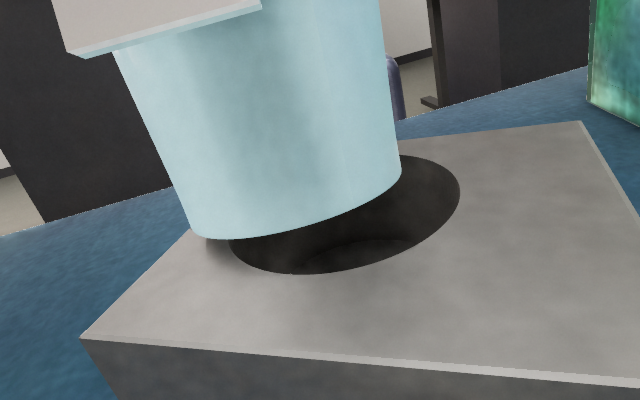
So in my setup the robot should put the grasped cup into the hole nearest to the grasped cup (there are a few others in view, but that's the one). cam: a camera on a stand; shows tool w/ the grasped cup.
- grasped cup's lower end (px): (296, 192)
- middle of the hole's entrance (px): (339, 201)
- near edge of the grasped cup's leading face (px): (299, 228)
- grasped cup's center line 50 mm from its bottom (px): (248, 26)
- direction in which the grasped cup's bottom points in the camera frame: [0.25, 0.92, 0.29]
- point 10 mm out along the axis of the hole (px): (332, 173)
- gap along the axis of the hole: 7.3 mm
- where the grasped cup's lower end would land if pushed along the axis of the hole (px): (301, 212)

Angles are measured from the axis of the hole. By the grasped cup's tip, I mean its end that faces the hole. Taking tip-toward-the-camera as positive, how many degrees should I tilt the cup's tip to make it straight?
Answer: -9 degrees

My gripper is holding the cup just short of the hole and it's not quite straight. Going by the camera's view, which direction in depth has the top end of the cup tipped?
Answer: Away from the camera

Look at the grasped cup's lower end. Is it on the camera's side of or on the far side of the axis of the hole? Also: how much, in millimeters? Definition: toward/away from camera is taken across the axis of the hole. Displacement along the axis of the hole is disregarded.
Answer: camera's side, 0.2 mm
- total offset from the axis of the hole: 12.5 mm
